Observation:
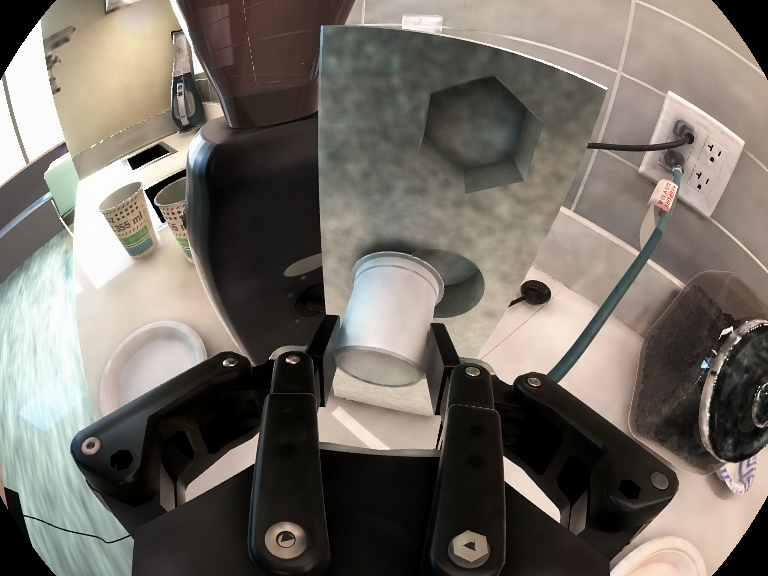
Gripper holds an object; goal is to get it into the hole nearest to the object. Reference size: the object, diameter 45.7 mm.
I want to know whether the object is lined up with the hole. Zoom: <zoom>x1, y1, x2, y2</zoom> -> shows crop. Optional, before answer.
<zoom>290, 160, 560, 430</zoom>
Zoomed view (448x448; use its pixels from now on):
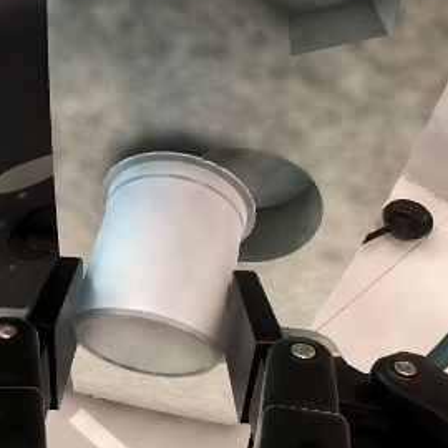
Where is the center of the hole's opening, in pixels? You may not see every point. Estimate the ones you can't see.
(243, 211)
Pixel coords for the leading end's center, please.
(177, 205)
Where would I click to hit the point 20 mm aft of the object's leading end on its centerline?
(164, 262)
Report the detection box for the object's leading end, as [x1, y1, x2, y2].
[102, 148, 256, 251]
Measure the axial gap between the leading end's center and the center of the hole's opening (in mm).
1.7
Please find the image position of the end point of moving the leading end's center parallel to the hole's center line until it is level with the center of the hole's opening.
(178, 201)
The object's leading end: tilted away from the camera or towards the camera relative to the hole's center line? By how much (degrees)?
6° towards
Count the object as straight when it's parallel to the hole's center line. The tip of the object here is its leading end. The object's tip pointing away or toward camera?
toward
